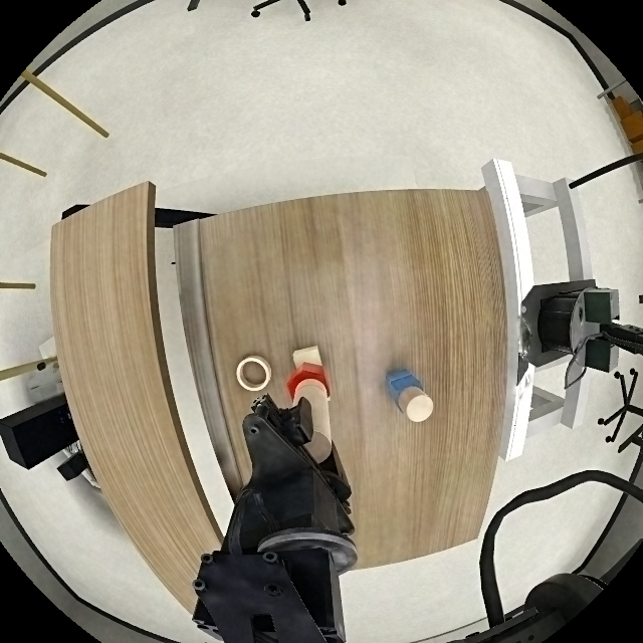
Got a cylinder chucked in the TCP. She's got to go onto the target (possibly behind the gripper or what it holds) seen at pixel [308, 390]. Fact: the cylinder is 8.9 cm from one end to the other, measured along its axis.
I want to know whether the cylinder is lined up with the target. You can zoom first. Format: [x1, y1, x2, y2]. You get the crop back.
[270, 360, 380, 470]
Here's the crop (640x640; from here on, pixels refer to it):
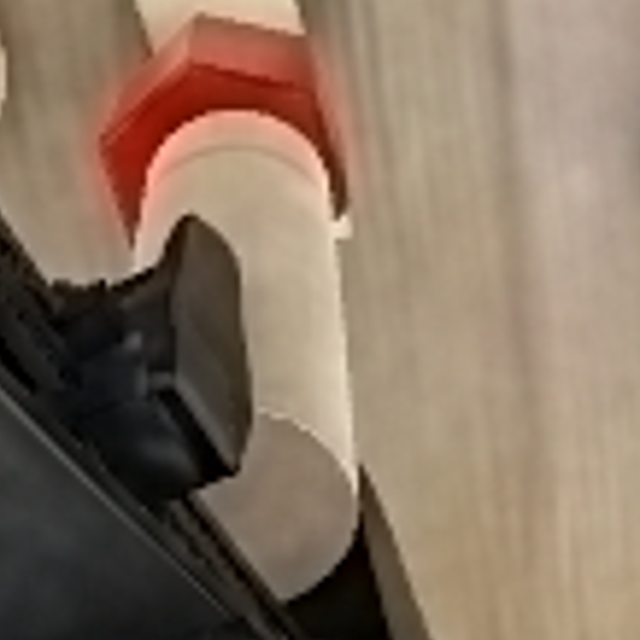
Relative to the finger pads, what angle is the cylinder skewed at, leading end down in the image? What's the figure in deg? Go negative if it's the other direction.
0.7
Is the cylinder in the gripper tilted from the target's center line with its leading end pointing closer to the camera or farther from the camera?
Closer
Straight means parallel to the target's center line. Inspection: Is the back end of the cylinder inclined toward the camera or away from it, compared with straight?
The back end is inclined 4.5° away from the camera.
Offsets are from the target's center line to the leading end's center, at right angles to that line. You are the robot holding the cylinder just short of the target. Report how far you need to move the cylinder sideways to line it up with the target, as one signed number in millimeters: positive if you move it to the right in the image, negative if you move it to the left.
-2.6 mm
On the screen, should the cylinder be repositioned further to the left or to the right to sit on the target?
It should be repositioned further to the left.
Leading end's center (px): (238,193)
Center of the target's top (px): (223,179)
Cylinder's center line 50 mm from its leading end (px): (230,343)
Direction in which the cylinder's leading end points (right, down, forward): [-0.01, -0.15, 0.99]
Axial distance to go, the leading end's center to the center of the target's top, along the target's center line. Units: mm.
Can't tell exactly at this size: probably 0 to 26 mm. A closer look would help.
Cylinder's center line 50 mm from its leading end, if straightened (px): (230,317)
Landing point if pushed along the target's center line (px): (239,178)
